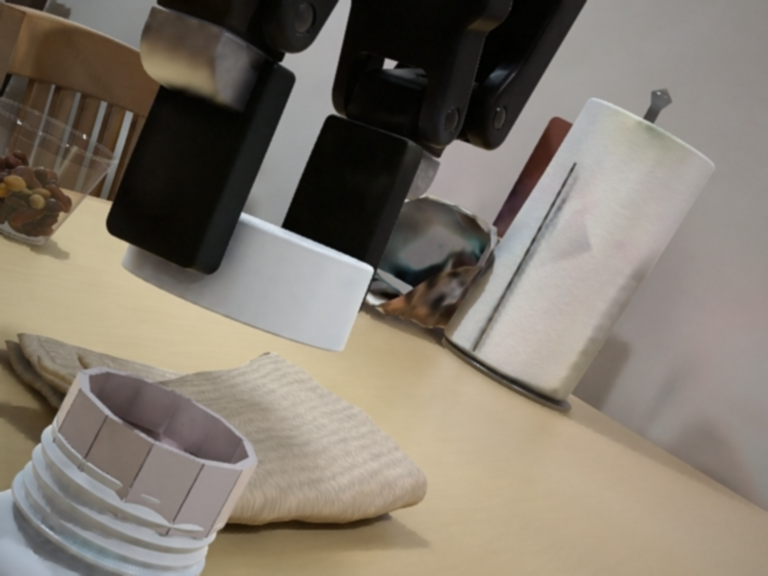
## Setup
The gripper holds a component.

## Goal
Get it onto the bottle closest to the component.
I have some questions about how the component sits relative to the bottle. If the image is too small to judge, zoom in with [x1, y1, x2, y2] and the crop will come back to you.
[0, 100, 460, 560]
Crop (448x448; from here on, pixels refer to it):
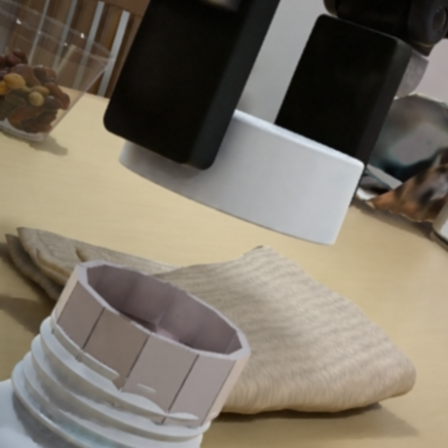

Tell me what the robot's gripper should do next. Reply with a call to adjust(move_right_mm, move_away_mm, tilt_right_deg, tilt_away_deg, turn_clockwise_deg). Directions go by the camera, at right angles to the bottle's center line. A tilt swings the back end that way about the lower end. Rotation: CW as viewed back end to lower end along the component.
adjust(-1.1, 3.5, 6, -5, 0)

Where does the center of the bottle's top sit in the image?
[165, 307]

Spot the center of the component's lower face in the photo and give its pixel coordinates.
[227, 202]

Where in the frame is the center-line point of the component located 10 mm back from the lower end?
[246, 154]

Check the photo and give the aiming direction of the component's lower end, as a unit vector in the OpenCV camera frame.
[-0.37, 0.93, 0.03]

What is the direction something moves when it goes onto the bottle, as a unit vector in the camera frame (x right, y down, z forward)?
[-0.47, 0.87, 0.11]

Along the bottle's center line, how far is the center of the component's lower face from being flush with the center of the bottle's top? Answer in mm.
25.2 mm

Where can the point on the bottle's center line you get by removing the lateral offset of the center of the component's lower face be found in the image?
[223, 196]

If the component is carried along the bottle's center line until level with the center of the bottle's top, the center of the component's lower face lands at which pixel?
[167, 314]

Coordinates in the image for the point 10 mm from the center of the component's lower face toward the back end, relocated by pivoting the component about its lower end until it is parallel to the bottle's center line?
[250, 156]

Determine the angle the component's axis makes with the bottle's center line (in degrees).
8
